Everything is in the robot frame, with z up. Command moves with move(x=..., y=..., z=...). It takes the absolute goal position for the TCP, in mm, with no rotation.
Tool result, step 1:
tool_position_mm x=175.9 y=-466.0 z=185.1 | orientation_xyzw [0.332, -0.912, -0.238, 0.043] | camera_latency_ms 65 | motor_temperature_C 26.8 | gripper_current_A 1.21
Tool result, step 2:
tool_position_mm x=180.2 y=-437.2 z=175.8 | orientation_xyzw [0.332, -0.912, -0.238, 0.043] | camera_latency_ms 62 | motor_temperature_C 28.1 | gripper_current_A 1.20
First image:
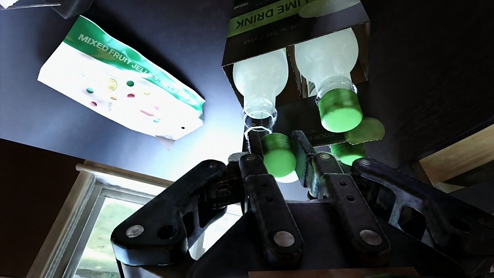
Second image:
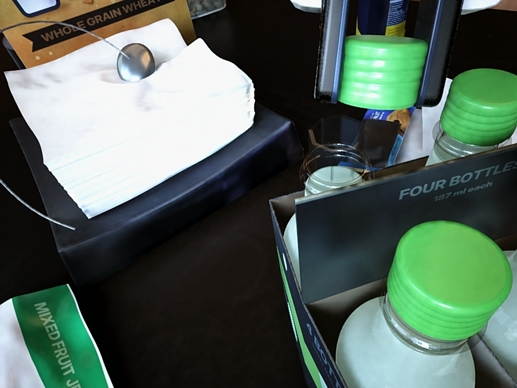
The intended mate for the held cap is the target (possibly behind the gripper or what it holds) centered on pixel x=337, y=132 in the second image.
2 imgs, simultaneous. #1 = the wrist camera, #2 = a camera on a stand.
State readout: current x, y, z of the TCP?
x=180.2 y=-437.2 z=175.8
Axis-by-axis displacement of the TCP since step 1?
x=4.3 y=28.8 z=-9.3
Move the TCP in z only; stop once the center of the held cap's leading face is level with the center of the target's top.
move(x=180.2, y=-437.2, z=163.8)
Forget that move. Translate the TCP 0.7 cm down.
move(x=180.2, y=-437.2, z=168.8)
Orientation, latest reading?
[0.332, -0.912, -0.238, 0.043]
